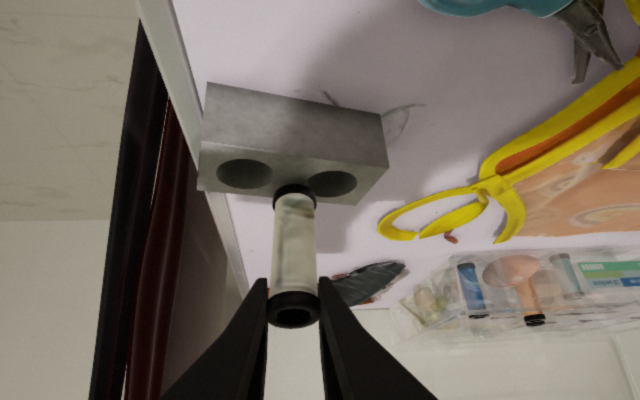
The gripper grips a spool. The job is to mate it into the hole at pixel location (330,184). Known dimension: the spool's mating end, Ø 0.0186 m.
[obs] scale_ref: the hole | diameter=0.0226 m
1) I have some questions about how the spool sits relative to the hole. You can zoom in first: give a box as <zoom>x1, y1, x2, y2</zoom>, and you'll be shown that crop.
<zoom>150, 100, 440, 390</zoom>
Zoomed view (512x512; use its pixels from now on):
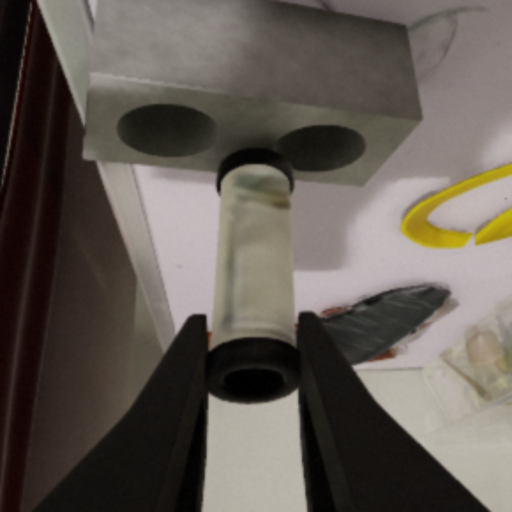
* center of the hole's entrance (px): (319, 149)
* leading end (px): (255, 173)
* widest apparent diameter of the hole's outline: 93 px
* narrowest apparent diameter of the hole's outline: 47 px
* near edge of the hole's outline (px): (320, 124)
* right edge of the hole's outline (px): (366, 147)
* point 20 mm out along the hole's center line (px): (326, 225)
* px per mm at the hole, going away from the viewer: 2.1
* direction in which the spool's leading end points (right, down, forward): [-0.07, -0.73, 0.68]
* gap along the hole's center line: 3.9 mm
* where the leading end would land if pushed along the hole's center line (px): (254, 159)
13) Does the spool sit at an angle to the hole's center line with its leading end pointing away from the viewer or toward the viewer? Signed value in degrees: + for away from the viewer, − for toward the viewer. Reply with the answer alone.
+15
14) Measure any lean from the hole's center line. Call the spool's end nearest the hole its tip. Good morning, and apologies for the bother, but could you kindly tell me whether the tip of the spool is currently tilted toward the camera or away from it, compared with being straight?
Away
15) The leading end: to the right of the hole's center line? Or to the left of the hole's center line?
left
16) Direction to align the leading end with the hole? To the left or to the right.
right
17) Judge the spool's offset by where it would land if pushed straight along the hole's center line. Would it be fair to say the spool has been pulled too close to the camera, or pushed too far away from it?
pushed
